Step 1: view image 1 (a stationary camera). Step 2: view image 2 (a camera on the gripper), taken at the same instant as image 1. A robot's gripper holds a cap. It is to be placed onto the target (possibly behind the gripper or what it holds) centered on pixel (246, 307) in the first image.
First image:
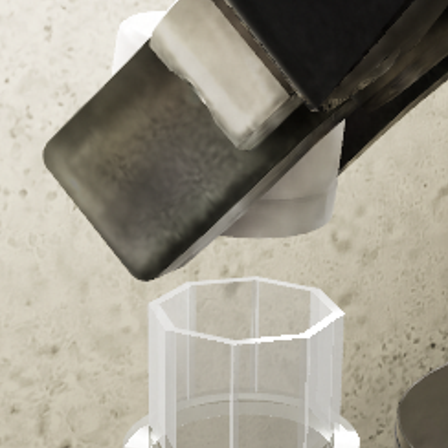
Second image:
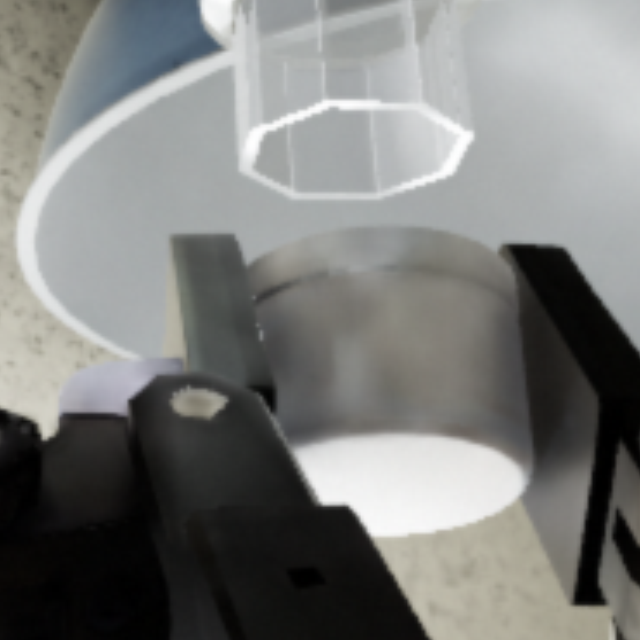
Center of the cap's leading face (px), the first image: (216, 195)
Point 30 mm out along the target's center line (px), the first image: (248, 90)
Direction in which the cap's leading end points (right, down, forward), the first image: [-0.18, 0.92, 0.34]
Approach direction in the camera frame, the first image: [-0.04, 0.95, 0.32]
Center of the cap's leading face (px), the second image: (368, 297)
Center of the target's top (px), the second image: (353, 153)
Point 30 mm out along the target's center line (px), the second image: (375, 417)
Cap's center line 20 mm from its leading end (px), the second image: (384, 472)
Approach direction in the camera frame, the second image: [-0.01, -0.88, 0.48]
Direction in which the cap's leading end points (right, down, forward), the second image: [0.00, -0.80, 0.60]
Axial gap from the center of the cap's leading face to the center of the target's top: 15.5 mm
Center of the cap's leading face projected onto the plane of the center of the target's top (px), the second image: (357, 169)
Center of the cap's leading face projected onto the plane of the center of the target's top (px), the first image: (216, 305)

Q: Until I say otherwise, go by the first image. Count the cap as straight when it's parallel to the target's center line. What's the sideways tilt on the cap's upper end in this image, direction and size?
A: Right, 8°

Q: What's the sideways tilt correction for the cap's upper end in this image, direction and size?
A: Left, 8°

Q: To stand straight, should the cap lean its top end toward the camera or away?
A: away

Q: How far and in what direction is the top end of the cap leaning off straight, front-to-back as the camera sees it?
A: 3° toward the camera

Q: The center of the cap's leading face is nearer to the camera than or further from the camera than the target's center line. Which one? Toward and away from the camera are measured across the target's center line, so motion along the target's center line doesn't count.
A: Further

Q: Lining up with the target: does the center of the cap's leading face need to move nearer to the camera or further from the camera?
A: Nearer

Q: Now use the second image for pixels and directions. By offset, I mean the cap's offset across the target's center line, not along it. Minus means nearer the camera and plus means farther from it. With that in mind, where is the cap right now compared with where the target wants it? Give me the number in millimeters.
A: +4.1 mm

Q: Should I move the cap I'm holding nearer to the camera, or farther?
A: I should move it nearer.
